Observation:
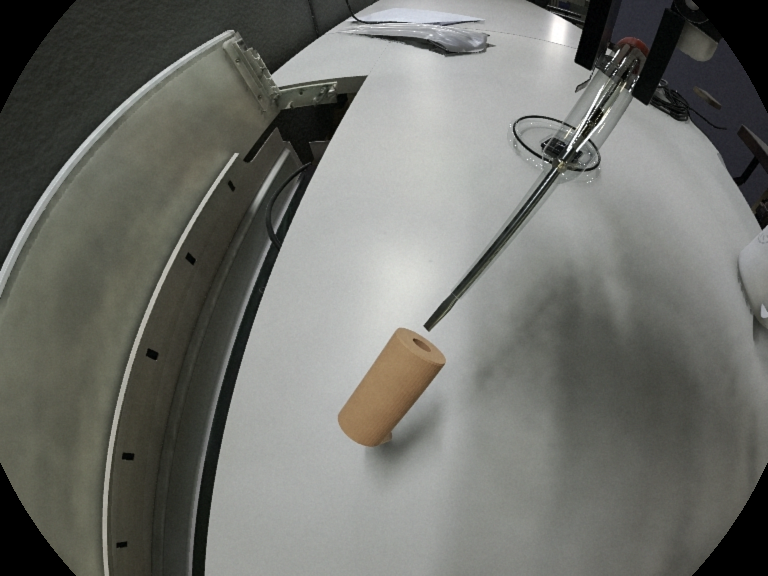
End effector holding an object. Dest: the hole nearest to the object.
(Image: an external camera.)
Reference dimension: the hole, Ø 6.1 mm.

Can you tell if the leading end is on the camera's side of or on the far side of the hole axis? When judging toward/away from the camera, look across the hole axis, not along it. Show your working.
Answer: Leading end at (426, 328), hole at (421, 345)
Gap along the axis ≈ 2.5 mm
Pushed straight in, it lands at (421, 335)
Its miss has a component of 7.7 px away from the camera
Scale that way ≈ 0.91 px/mm
Offset = 7.7 / 0.91 = 8.5 mm
So: far side
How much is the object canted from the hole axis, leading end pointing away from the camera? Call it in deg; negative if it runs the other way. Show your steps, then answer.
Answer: If it were straight, the object would be seen about 77° from end-on
It's seen about 75° from end-on
Its tail end leans 77 - 75 = 2° towards the camera, so its leading end points away from the camera
So: 2
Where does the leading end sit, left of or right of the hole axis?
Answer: left
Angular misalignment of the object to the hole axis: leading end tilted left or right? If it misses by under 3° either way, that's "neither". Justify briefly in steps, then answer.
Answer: Leading end at (426, 328)
50 mm back along its center line: (532, 201)
If it were straight, that would be at (514, 190)
The difference has a component of 21.2 px right
At about 3.35 px/mm, that's 21.2 / 3.35 = 6.3 mm
Its tail end leans asin(6.3 / 50) = 7° that way, so its leading end points left
So: left
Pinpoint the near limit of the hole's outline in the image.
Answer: (420, 347)
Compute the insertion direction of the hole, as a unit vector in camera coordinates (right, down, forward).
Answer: [-0.52, 0.83, 0.19]
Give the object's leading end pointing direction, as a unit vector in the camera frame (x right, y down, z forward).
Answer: [-0.61, 0.75, 0.24]
